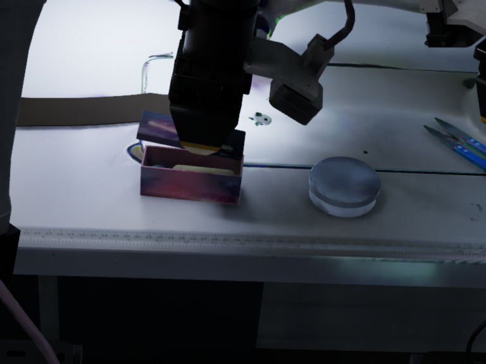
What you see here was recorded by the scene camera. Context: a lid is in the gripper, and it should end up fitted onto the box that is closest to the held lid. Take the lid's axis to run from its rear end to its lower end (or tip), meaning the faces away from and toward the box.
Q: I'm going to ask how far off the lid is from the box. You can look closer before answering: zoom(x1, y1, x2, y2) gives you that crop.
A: zoom(120, 60, 290, 230)
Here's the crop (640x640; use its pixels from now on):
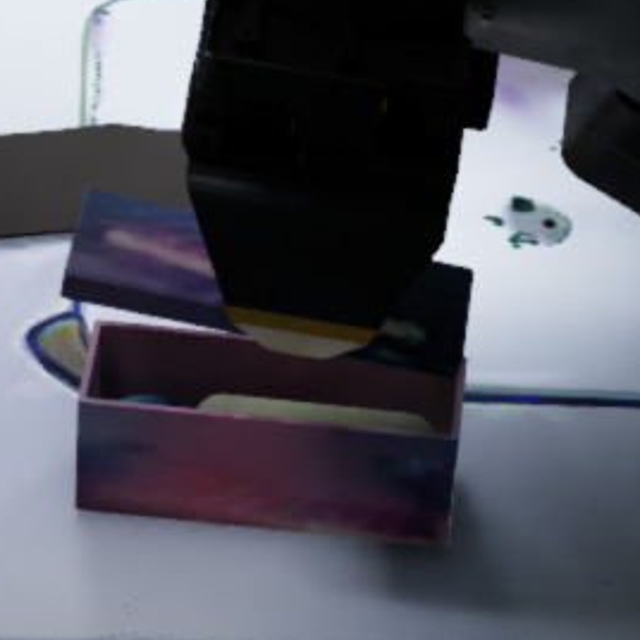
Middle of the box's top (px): (273, 379)
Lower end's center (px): (267, 294)
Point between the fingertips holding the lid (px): (308, 303)
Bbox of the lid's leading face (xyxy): [59, 211, 468, 379]
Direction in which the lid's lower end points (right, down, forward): [-0.20, 0.77, 0.61]
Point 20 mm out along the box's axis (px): (277, 316)
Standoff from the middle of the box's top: 26.9 mm
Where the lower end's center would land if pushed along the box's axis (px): (262, 380)

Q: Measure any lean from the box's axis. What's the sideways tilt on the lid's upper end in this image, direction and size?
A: Right, 7°

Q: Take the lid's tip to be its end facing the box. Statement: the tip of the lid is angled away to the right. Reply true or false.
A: false

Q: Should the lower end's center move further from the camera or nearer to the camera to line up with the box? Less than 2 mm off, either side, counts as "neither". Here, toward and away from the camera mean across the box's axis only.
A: neither

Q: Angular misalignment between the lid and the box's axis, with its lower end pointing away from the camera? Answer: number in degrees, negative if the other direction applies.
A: -2

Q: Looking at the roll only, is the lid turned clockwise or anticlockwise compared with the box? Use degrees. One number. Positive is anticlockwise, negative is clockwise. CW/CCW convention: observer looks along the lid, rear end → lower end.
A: -1
